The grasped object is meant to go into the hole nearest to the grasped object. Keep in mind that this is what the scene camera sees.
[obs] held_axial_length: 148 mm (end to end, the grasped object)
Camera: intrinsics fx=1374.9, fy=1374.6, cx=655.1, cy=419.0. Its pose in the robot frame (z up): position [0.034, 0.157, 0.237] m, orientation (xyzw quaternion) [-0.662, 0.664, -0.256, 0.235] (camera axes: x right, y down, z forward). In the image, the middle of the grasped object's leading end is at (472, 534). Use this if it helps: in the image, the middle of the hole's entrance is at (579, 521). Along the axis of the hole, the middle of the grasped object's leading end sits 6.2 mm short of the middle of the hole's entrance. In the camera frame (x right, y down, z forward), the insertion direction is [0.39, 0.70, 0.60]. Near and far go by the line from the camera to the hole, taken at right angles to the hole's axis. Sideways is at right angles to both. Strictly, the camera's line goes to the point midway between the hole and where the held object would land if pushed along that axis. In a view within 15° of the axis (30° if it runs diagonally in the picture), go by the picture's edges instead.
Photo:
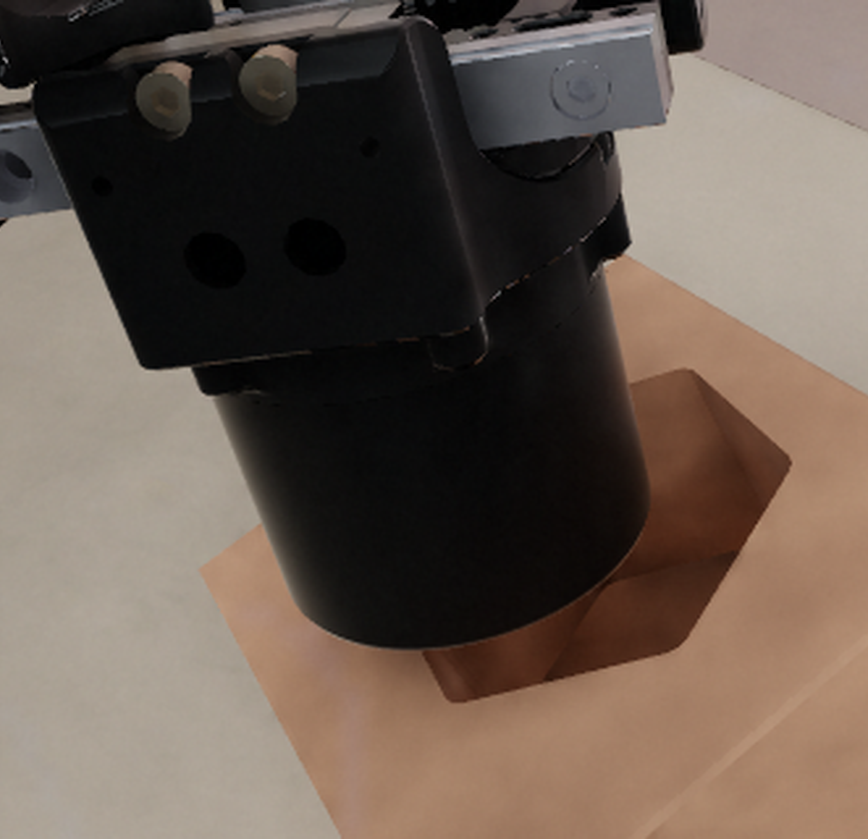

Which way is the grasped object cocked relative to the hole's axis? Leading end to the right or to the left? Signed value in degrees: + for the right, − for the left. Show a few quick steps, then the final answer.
Leading end at (472, 534)
50 mm back along its center line: (367, 186)
If it were straight, that would be at (263, 242)
The difference has a component of 117.3 px to the right
At about 8.88 px/mm, that's 117.3 / 8.88 = 13.2 mm
Its tail end leans asin(13.2 / 50) = 15° that way, so its leading end points to the left
Answer: -15
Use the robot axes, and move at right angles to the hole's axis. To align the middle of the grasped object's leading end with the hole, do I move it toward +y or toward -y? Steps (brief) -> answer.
Move to the right ≈ 12.8 mm, along [0.49, -0.82, 0.29]
Move further from the camera ≈ -2.7 mm, along [0.86, 0.40, -0.33]
y: 12.8 × -0.82 + -2.7 × 0.4 = -11.6 mm
Answer: -y
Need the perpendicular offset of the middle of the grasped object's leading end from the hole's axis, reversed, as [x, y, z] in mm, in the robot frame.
[3.9, -11.6, 4.6]
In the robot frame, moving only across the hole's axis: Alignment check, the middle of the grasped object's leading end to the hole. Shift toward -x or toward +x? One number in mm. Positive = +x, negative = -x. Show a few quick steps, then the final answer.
Move to the right ≈ 12.8 mm, along [0.49, -0.82, 0.29]
Move further from the camera ≈ -2.7 mm, along [0.86, 0.40, -0.33]
x: 12.8 × 0.49 + -2.7 × 0.86 = 4.0 mm
Answer: 4.0
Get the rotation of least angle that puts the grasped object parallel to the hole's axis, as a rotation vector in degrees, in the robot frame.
[-12, -8, 6]
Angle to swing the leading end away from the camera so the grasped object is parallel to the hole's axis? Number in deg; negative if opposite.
3
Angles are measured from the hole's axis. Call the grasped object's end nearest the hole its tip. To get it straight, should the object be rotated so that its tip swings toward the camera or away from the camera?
Away from the camera
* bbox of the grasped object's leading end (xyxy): [293, 435, 651, 657]
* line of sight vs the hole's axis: 51°
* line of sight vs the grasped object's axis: 57°
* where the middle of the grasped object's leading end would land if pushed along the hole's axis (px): (494, 564)
